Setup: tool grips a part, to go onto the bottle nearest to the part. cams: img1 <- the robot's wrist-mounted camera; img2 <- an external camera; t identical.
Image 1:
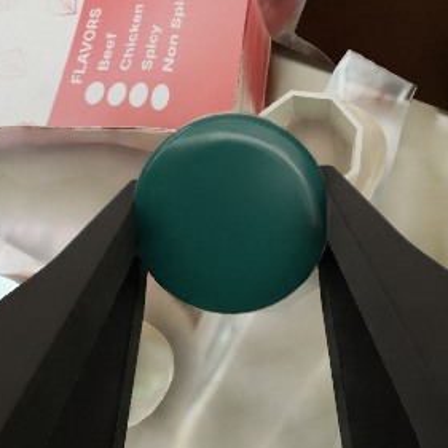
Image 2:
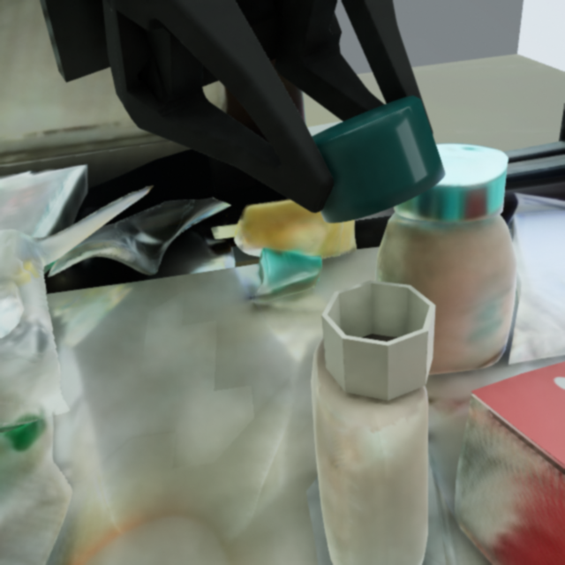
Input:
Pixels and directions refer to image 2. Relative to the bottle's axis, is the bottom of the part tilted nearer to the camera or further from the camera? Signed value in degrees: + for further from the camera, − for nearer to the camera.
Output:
-11.7
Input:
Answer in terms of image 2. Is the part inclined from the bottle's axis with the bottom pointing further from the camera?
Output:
no
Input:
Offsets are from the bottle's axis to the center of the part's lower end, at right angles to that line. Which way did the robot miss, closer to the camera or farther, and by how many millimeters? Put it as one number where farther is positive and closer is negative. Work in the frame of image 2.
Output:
+23.9 mm
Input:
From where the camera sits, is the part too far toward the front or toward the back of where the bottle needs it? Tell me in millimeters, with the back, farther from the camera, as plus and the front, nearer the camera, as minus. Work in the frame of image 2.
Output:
+23.9 mm
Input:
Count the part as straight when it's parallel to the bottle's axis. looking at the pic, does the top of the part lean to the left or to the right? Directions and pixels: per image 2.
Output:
left
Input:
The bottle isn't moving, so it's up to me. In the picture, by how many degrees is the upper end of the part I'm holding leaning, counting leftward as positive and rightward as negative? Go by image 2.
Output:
19.6°
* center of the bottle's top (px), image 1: [306, 142]
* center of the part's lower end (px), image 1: [231, 193]
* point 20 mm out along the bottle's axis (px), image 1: [305, 117]
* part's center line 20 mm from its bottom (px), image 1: [231, 213]
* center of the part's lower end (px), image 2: [382, 195]
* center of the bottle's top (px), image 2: [378, 309]
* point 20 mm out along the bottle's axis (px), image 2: [377, 243]
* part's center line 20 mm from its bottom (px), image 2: [357, 127]
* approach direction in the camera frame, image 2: [0.09, 0.84, 0.53]
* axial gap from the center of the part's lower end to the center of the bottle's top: 22.3 mm
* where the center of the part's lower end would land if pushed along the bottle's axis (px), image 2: [382, 264]
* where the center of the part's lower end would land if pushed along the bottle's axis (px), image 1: [243, 211]
